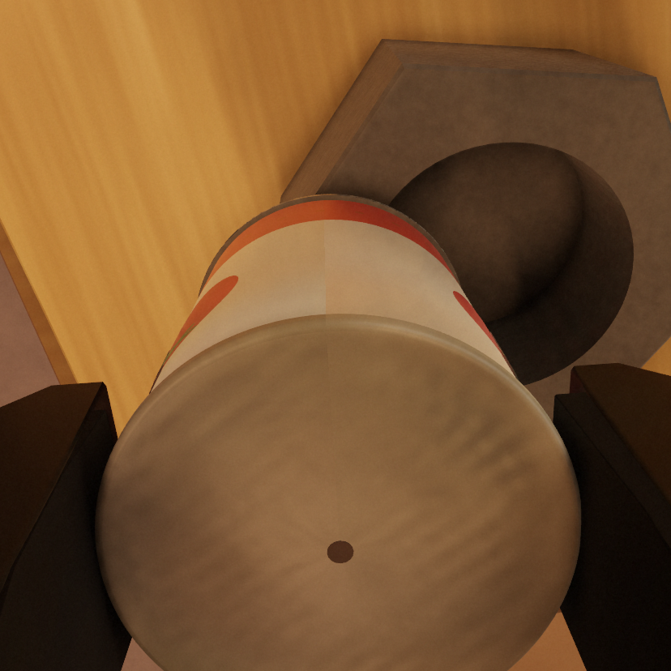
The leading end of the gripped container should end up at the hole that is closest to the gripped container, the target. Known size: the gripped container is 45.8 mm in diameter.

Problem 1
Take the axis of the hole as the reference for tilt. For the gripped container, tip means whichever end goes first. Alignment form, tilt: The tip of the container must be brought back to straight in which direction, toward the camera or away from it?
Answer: The tip must be brought back 6° toward the camera.

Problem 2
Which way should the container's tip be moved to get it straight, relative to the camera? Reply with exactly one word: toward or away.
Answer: toward

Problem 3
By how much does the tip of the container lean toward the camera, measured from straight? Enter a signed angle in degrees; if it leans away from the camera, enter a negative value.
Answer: -6°

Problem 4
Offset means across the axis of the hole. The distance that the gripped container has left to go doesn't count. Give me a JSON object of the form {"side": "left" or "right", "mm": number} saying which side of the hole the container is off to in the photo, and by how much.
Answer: {"side": "left", "mm": 30}

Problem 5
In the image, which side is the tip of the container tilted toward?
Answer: Left

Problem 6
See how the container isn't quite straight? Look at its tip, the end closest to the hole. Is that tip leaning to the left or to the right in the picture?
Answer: Left

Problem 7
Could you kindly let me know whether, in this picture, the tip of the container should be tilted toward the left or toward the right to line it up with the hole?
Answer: The tip should be tilted toward the right.
